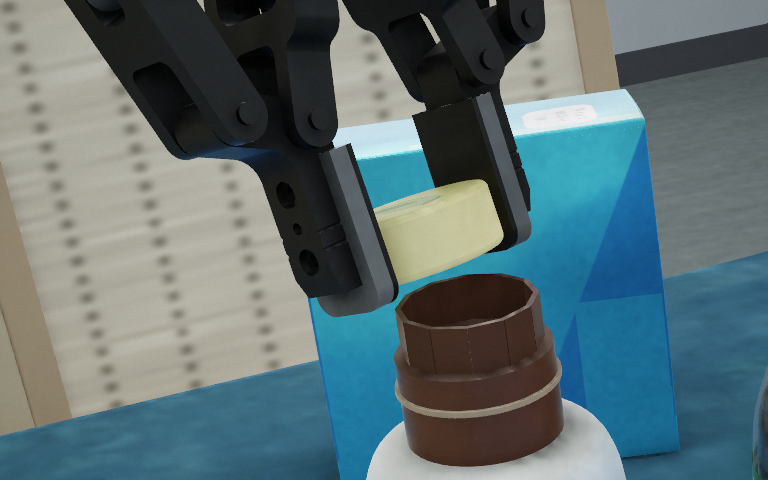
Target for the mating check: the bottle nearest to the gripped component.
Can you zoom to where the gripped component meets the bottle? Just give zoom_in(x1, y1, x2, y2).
zoom_in(260, 70, 590, 400)
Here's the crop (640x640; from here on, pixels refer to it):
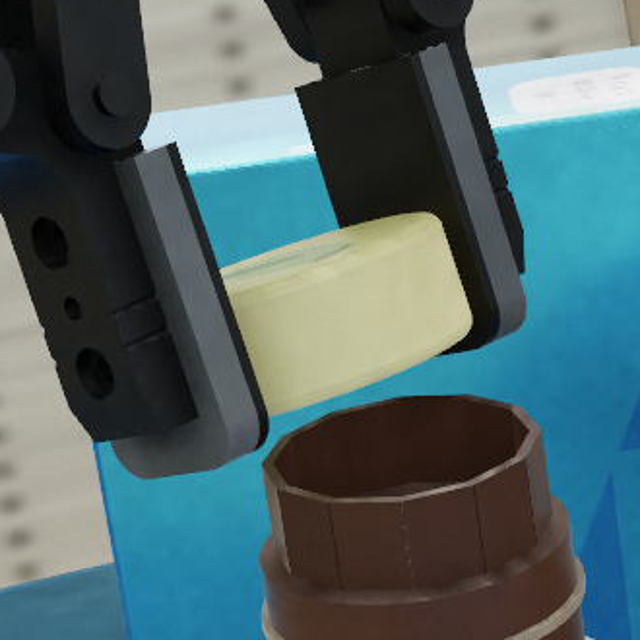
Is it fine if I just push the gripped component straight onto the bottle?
Not yet. Tilt the gripped component's top 10° right and 12° toward the camera, pivoting on its leading end. Shift the gripped component 8.3 mm right and 7.0 mm toward the camera. Then slide it straight on.
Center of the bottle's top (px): (400, 446)
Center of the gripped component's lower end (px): (321, 379)
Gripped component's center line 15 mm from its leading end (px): (282, 263)
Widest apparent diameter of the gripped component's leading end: 323 px
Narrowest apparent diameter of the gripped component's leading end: 44 px
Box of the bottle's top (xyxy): [262, 394, 538, 502]
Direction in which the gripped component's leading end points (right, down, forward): [0.32, 0.94, 0.11]
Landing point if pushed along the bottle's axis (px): (330, 435)
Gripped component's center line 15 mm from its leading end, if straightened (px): (304, 264)
